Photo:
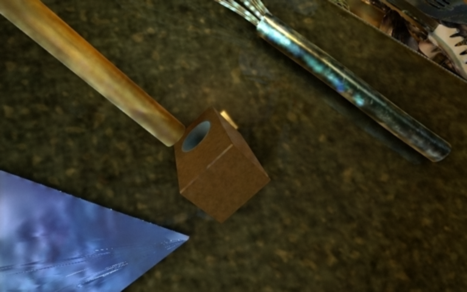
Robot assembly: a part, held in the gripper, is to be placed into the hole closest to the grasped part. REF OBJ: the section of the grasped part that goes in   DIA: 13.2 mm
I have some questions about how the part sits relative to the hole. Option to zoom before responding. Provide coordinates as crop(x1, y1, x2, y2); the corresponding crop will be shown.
crop(80, 50, 230, 200)
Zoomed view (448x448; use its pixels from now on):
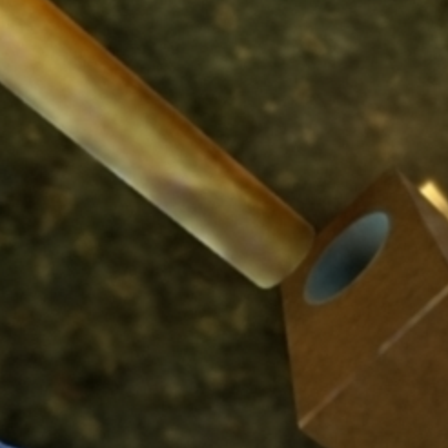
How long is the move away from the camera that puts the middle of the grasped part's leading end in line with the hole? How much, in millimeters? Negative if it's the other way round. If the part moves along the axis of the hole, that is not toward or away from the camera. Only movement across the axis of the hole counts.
-4.5
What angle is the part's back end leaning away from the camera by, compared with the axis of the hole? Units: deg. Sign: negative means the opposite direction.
-1
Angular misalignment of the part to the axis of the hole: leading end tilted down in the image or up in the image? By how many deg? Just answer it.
up, 1 deg
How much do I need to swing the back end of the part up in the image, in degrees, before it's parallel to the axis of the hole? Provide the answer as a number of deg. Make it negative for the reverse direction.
+1
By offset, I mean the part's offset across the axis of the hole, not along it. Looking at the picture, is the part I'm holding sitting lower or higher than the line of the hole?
lower
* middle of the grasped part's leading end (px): [291, 261]
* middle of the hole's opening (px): [346, 256]
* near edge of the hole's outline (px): [364, 269]
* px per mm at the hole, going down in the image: 6.1
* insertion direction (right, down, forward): [0.64, 0.61, 0.47]
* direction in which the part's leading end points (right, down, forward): [0.64, 0.59, 0.49]
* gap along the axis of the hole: 4.9 mm
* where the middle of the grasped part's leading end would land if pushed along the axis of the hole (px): [313, 279]
